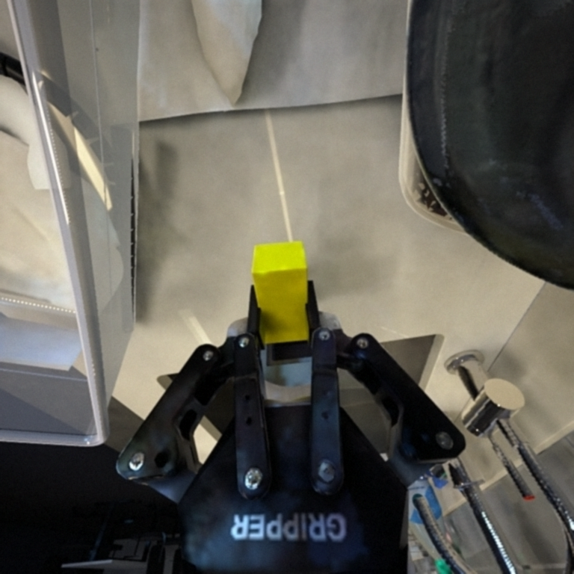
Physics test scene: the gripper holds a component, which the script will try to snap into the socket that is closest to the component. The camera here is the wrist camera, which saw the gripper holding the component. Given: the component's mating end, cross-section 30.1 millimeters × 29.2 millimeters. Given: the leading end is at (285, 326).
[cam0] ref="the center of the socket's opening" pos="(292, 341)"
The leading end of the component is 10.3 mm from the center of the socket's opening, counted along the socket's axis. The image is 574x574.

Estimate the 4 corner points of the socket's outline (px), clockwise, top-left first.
(270, 327), (310, 323), (316, 356), (272, 361)

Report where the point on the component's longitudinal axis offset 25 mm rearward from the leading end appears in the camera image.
(283, 301)

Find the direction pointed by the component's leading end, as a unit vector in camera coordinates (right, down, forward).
[0.07, 0.77, 0.64]

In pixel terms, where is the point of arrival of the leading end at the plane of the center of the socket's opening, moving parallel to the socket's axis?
(286, 335)

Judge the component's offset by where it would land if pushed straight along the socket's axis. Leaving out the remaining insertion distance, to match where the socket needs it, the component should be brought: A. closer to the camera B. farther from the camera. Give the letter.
A

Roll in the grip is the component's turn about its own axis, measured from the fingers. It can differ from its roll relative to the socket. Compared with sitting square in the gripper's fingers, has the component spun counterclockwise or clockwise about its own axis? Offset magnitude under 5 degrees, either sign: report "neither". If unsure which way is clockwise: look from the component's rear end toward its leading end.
neither

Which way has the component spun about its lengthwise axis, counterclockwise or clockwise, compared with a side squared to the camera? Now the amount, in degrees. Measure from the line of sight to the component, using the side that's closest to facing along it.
1 degree clockwise

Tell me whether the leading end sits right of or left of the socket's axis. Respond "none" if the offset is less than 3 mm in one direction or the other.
left

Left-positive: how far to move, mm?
-3.9 mm

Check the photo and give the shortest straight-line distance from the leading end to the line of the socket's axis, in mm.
7.0
